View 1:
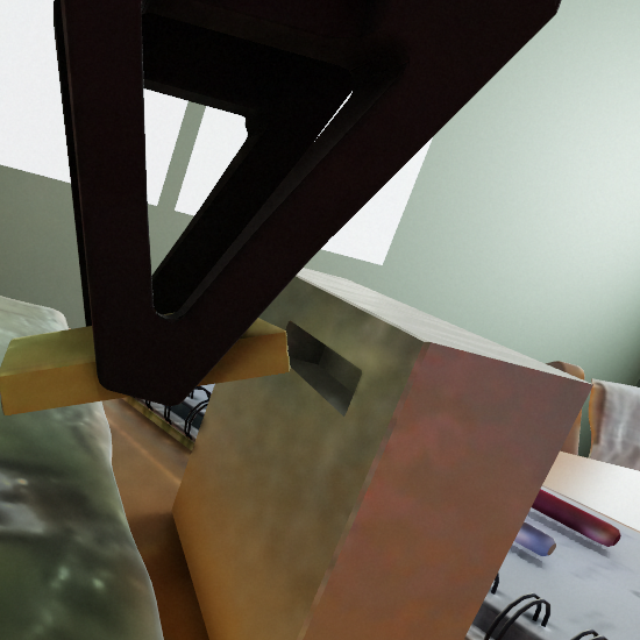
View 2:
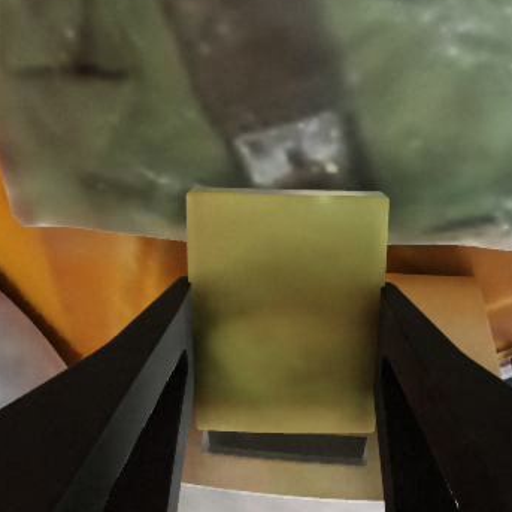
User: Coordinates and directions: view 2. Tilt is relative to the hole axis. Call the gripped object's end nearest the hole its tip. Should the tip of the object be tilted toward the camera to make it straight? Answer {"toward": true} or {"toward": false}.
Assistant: {"toward": false}
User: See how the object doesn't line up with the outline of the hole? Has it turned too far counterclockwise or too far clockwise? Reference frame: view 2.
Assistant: counterclockwise
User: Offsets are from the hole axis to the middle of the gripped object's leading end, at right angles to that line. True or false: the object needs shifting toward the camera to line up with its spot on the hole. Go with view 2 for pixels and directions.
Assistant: False
